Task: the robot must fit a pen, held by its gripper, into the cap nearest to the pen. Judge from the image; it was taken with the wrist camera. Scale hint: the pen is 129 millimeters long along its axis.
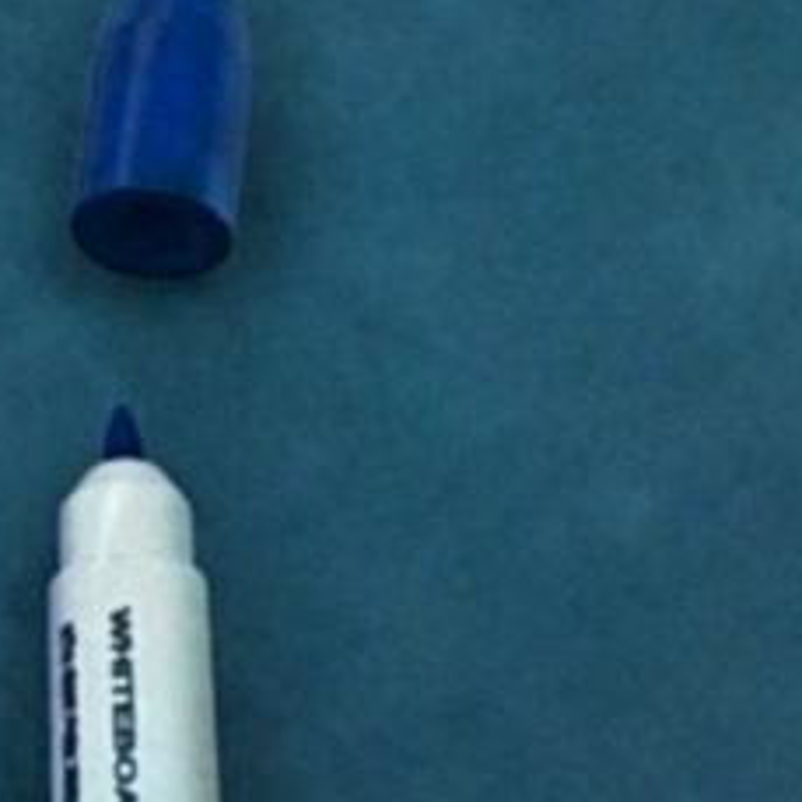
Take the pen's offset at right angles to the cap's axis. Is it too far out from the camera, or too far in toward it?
Too far in toward the camera, 8.2 mm.
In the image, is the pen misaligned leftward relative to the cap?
Yes
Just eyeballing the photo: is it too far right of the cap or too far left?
It's too far left.
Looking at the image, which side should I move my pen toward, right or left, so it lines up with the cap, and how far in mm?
Right, 0.9 mm
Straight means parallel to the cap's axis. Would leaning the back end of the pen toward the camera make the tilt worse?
Yes
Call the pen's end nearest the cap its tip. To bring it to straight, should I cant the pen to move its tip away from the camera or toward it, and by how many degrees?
Tip toward the camera, 8°
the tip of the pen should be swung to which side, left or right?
right
